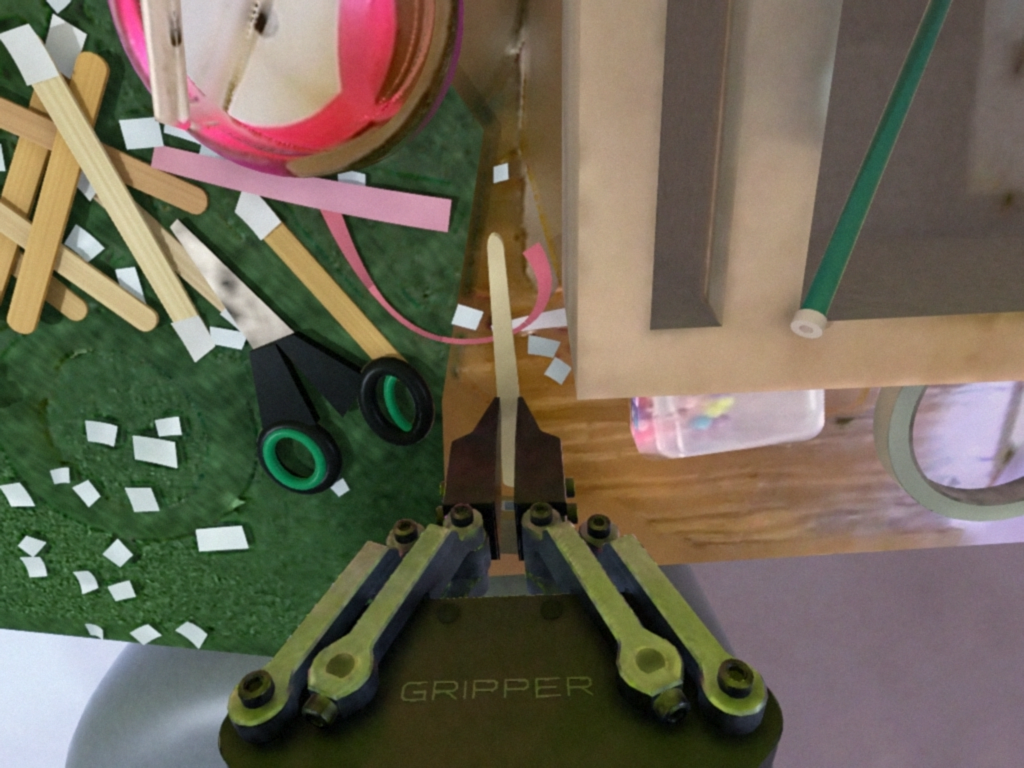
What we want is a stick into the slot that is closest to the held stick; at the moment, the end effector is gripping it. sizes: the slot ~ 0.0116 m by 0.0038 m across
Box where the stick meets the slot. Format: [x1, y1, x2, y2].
[450, 410, 570, 530]
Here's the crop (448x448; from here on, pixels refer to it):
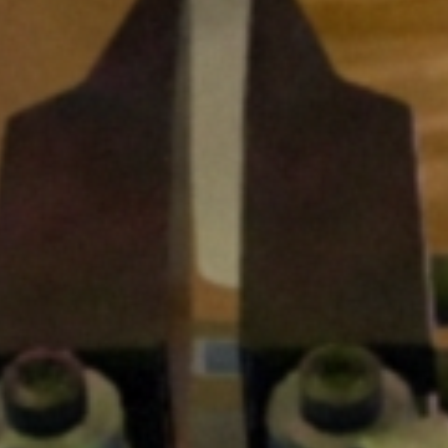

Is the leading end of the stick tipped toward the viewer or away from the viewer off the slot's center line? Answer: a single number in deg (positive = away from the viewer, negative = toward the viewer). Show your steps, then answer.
If it were straight, the stick would be seen about 29° from end-on
It's seen about 35° from end-on
Its back end leans 35 - 29 = 6° away from the viewer, so its leading end points toward the viewer
Answer: -6

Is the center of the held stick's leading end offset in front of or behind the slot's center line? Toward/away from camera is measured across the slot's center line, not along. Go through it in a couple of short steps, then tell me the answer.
Leading end at (246, 281), slot at (254, 359)
Gap along the axis ≈ 13.6 mm
Pushed straight in, it lands at (252, 343)
Its miss has a component of 15.8 px away from the viewer
Scale that way ≈ 8.44 px/mm
Offset = 15.8 / 8.44 = 1.9 mm
Answer: Behind
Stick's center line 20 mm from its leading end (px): (236, 161)
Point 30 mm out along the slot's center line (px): (241, 215)
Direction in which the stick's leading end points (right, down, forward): [0.05, 0.70, 0.72]
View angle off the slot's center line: 27 degrees
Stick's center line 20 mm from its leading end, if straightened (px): (237, 179)
